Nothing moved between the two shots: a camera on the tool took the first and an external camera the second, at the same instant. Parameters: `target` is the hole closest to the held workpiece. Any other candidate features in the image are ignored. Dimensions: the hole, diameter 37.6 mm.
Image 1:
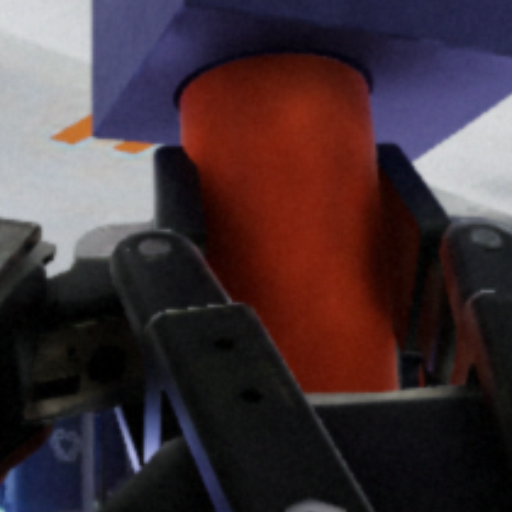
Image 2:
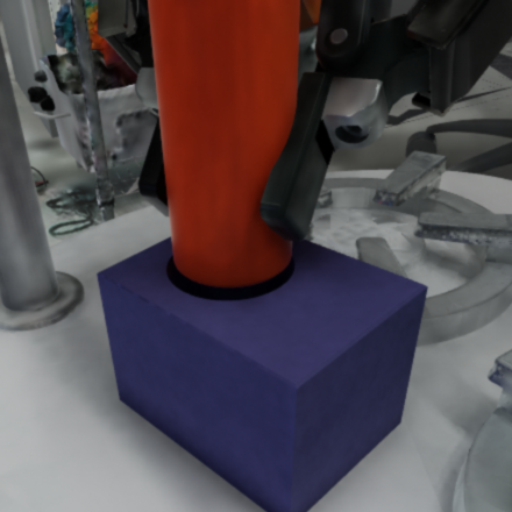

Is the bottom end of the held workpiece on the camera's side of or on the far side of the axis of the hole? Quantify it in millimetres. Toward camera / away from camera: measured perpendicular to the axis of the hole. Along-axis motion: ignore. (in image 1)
2.7 mm to the camera's side
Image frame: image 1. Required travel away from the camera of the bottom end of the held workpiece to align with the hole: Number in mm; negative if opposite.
2.7
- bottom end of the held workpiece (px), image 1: (273, 93)
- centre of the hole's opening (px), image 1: (274, 95)
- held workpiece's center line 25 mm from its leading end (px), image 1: (283, 224)
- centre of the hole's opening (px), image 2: (229, 264)
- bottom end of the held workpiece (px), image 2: (232, 257)
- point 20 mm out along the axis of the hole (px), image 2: (228, 201)
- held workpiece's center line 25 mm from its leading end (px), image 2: (229, 177)
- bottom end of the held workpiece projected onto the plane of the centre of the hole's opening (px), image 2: (232, 260)
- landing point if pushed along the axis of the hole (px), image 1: (273, 89)
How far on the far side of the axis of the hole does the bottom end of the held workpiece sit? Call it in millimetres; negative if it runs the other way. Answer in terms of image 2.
2.6
